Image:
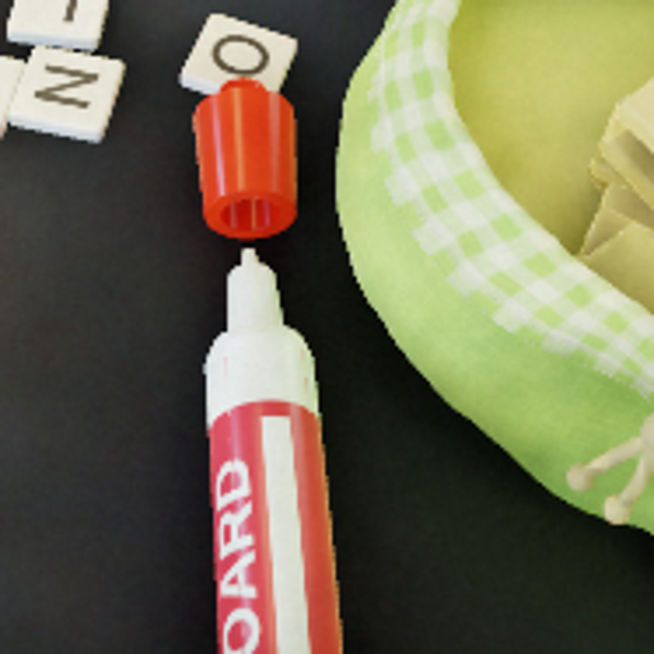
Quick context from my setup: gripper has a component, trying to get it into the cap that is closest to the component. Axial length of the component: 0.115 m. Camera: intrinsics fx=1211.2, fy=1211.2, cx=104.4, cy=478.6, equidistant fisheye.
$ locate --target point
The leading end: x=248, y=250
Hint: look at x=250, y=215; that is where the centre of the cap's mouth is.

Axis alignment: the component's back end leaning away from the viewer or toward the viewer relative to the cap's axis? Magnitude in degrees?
10 deg toward

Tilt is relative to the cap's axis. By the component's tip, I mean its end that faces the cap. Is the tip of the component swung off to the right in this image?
No.

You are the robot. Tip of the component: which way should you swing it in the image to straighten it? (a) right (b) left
a

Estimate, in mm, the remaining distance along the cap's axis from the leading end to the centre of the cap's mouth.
5 mm

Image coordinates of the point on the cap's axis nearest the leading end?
x=251, y=237

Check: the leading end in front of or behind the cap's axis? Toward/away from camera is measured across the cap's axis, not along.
Behind

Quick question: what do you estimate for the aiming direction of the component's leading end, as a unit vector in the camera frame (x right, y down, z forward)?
[0.00, -0.86, 0.51]

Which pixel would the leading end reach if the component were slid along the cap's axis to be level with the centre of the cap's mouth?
x=247, y=229

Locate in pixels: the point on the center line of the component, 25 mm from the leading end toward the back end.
x=259, y=364
